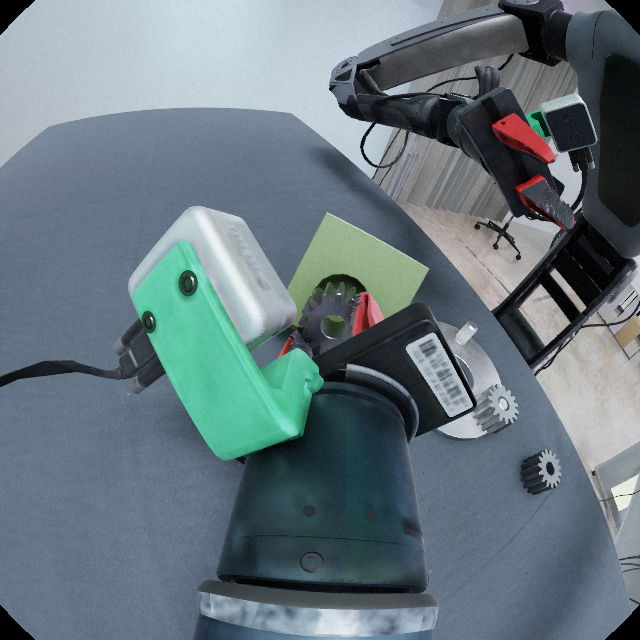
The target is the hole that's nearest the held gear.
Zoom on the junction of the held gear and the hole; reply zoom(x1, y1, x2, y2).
zoom(270, 250, 410, 390)
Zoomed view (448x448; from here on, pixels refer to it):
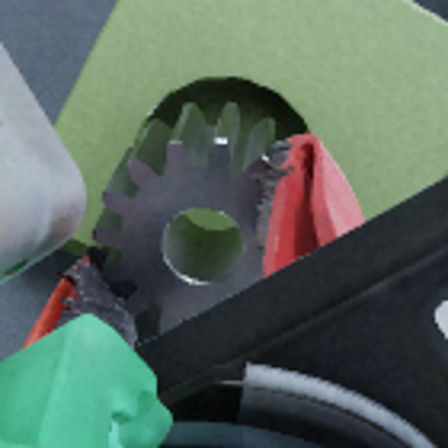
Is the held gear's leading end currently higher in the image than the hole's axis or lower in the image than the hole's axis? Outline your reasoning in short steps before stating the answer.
Leading end at (215, 196), hole at (223, 171)
Gap along the axis ≈ 16.9 mm
Pushed straight in, it lands at (219, 183)
Its miss has a component of 12.1 px toward the bottom of the picture
Scale that way ≈ 4.3 px/mm
Offset = 12.1 / 4.3 = 2.8 mm
Final answer: Lower
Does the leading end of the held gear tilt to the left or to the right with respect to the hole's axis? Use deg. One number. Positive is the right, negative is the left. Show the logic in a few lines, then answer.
Leading end at (215, 196)
20 mm back along its center line: (206, 234)
If it were straight, that would be at (209, 216)
The difference has a component of 3.9 px to the left
At about 5.2 px/mm, that's 3.9 / 5.2 = 0.8 mm
Its back end leans asin(0.8 / 20) = 2° that way, so its leading end points to the right
Final answer: +2
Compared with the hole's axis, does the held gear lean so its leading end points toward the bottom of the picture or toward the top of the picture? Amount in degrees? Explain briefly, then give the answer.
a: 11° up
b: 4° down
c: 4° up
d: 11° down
Leading end at (215, 196)
20 mm back along its center line: (206, 234)
If it were straight, that would be at (209, 216)
The difference has a component of 19.4 px toward the bottom of the picture
At about 5.09 px/mm, that's 19.4 / 5.09 = 3.8 mm
Its back end leans asin(3.8 / 20) = 11° that way, so its leading end points toward the top of the picture
Final answer: a
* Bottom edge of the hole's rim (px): (222, 264)
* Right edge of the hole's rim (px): (319, 173)
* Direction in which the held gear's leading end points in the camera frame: [0.15, -0.39, 0.91]
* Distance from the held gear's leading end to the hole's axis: 3.0 mm
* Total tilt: 11°
